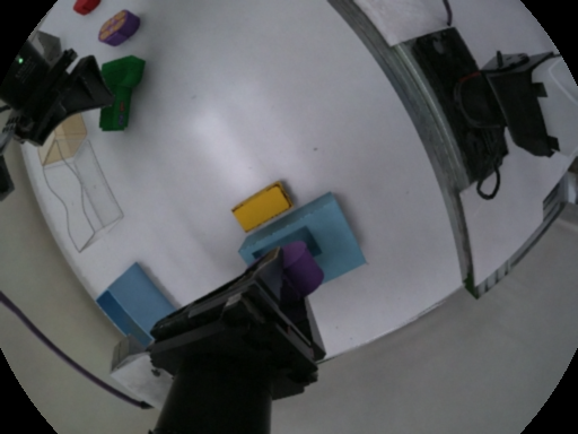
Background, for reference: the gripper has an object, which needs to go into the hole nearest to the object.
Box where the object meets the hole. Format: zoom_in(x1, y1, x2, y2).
zoom_in(190, 150, 350, 310)
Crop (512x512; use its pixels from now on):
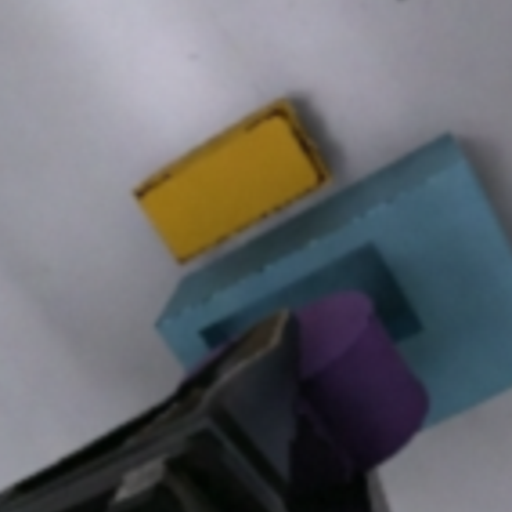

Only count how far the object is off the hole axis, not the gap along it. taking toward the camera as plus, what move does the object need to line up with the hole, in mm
-6.3 mm

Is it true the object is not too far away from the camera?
Yes

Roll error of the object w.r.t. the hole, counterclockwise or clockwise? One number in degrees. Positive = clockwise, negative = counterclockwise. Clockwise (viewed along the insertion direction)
0

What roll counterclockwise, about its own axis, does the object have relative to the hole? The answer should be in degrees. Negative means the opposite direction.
0

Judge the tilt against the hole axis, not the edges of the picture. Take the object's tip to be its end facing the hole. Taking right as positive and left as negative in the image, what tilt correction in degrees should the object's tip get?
-5°

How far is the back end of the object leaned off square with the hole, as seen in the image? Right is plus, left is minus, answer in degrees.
-5°

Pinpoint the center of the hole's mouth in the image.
(309, 331)

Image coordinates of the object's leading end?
(308, 358)

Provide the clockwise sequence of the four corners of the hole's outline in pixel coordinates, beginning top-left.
(197, 331), (372, 239), (424, 329), (254, 410)

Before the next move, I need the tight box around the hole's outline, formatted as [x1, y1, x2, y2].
[197, 239, 424, 410]

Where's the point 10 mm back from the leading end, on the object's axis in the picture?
(302, 379)

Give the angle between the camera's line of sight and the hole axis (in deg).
28

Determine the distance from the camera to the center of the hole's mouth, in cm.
23.2 cm

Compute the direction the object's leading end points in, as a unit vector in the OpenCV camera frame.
[0.15, -0.40, 0.90]

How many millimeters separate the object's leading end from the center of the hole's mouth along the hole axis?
Unclear at this size: roughly 15 to 39 mm. A closer look would help.

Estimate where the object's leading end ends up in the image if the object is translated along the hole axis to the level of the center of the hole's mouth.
(314, 314)

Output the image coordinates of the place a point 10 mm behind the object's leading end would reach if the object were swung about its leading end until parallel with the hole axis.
(306, 376)
